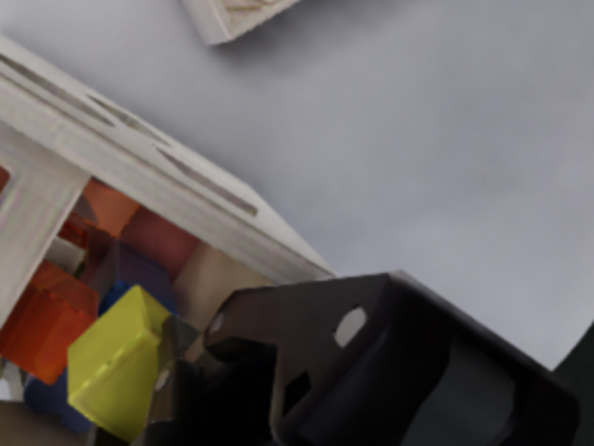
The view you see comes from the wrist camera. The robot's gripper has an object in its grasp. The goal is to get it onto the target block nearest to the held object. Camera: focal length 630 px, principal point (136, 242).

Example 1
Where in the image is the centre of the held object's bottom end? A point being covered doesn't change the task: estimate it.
(135, 345)

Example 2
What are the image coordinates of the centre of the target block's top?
(129, 328)

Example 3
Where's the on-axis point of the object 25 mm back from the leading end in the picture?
(145, 391)

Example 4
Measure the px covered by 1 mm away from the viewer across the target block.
2.4

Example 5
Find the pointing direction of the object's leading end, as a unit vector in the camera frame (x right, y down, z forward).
[-0.11, -0.34, 0.93]

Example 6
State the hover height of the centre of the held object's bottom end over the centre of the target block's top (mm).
49.7 mm

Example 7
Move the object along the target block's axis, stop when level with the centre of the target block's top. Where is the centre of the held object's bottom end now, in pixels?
(131, 288)

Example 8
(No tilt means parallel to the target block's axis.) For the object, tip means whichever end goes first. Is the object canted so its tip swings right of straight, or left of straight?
Left

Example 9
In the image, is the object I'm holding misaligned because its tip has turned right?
No

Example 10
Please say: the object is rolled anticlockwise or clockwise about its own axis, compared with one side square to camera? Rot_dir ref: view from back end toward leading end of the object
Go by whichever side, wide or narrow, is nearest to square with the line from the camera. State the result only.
Anticlockwise

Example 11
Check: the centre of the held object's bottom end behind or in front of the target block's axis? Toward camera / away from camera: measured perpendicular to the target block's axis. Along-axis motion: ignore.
In front

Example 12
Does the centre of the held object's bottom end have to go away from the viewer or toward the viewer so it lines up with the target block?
Away

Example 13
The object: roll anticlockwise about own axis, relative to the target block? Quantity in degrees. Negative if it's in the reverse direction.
-13

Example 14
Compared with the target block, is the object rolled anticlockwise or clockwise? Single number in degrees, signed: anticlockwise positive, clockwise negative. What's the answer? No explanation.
-13

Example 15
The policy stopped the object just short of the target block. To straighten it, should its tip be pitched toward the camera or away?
Its tip should be pitched away from the camera.

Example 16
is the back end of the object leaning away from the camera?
yes

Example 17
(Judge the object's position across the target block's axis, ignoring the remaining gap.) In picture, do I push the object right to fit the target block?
No

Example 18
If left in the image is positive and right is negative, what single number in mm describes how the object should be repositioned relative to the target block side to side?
+1.9 mm

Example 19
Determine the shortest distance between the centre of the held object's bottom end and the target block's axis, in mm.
16.6 mm
